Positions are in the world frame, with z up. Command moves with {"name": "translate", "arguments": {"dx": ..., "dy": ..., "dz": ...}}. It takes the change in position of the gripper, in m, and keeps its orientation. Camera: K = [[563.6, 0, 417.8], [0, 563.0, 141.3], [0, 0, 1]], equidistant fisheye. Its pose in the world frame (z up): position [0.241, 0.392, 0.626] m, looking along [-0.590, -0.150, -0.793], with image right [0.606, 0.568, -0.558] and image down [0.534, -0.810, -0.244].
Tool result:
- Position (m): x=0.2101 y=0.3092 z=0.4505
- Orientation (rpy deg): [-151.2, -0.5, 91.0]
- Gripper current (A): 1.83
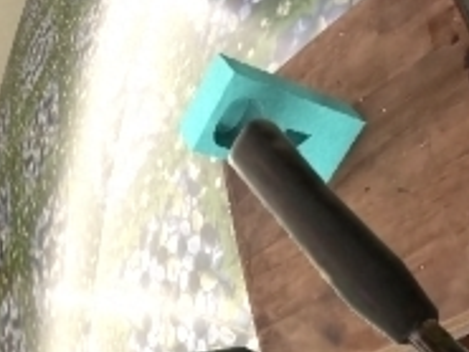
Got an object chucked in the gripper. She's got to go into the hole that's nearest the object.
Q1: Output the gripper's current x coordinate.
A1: 0.2101

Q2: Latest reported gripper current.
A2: 1.83 A
